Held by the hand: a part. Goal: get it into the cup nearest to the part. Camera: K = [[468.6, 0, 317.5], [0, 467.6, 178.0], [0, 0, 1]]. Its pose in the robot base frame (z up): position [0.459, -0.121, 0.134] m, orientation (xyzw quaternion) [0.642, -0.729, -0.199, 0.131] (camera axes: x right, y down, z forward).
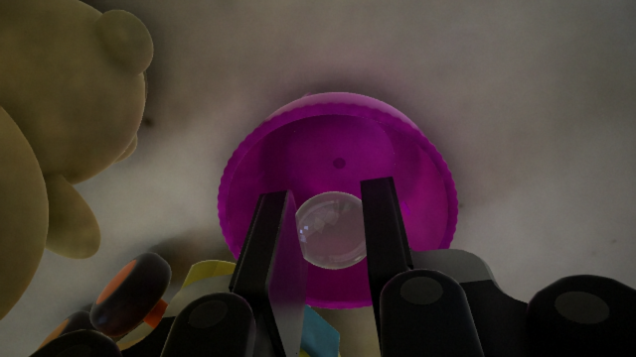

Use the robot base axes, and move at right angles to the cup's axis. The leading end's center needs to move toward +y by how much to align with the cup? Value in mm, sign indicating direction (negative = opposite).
-0.1
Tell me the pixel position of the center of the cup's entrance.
(335, 219)
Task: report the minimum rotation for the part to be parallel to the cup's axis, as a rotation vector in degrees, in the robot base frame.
[-1, -8, 0]
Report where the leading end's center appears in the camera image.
(334, 226)
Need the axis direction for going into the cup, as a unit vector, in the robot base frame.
[0.00, 0.00, -1.00]
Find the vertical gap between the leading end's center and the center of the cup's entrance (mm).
4.2
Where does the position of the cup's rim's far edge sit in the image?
(330, 304)
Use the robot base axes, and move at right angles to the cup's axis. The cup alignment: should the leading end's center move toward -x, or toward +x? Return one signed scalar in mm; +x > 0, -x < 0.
-0.8
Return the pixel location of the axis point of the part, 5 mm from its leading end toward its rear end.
(333, 235)
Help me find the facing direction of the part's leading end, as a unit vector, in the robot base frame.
[-0.14, 0.01, -0.99]
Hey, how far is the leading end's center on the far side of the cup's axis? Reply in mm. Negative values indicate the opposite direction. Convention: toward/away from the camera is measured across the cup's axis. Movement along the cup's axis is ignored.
-0.8
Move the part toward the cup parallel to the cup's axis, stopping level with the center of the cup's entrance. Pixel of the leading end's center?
(335, 216)
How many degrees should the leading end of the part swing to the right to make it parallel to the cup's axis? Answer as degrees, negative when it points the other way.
-0.8
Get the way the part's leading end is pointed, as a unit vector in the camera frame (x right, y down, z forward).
[0.07, -0.33, 0.94]
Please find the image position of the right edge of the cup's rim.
(447, 226)
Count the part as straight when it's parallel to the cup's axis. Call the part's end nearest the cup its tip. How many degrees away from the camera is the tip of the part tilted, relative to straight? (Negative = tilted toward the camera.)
7.9°
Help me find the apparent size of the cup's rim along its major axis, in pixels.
222
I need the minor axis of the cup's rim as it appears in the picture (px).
187
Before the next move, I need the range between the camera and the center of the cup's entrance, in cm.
11.6 cm
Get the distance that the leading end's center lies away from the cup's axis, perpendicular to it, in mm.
0.8
